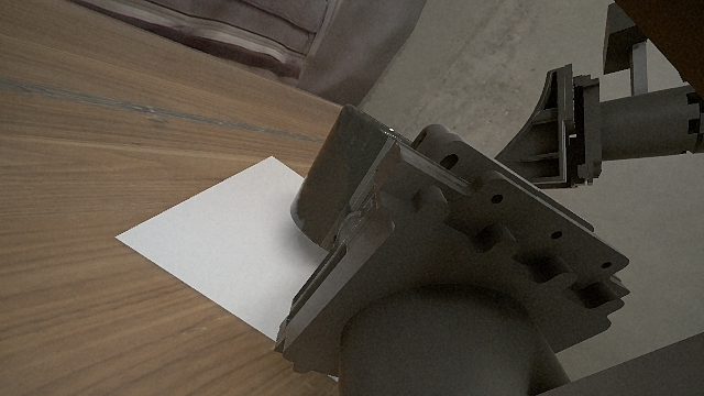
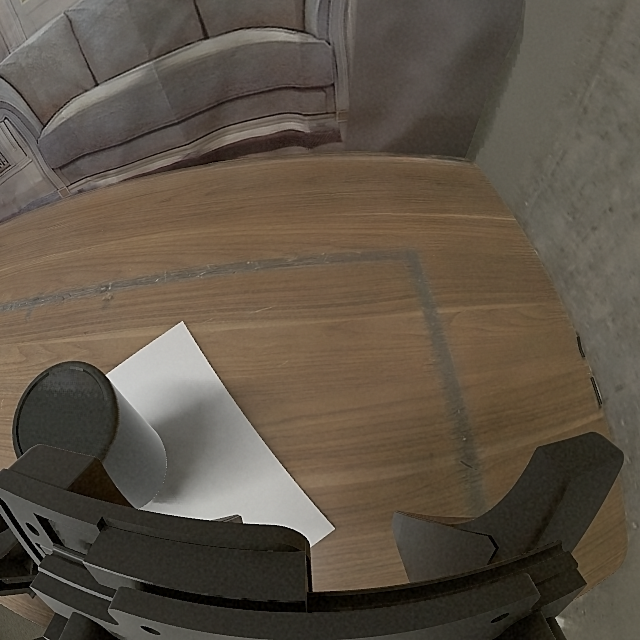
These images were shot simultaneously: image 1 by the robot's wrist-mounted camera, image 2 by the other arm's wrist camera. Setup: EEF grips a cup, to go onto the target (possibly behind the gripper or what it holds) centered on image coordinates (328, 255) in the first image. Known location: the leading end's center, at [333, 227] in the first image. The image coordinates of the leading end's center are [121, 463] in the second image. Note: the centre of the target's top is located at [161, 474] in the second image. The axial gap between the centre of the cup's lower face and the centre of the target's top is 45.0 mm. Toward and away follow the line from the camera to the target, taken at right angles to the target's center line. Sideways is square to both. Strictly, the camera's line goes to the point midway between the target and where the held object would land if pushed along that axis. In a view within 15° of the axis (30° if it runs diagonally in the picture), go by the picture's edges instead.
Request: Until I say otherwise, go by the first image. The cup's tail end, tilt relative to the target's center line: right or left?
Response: left
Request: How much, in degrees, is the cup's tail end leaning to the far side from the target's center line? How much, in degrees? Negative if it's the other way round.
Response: 9
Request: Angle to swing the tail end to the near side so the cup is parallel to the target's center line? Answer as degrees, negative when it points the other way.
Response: 9
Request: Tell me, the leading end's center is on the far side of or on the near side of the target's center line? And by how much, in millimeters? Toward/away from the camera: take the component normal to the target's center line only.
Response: near side, 15 mm
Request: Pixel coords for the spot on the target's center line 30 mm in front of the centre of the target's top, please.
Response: [341, 237]
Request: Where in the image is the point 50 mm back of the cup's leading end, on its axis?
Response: [359, 184]
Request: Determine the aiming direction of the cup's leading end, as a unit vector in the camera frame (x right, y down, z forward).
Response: [-0.50, 0.81, 0.31]
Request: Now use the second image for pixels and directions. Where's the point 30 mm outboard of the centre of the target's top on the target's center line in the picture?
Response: [147, 471]
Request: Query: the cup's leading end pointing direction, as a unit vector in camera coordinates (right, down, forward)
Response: [-0.10, 0.63, 0.77]
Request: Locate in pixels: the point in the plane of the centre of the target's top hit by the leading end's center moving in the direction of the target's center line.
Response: [144, 468]
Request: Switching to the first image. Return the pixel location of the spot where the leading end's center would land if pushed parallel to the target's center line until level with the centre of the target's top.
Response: [312, 255]
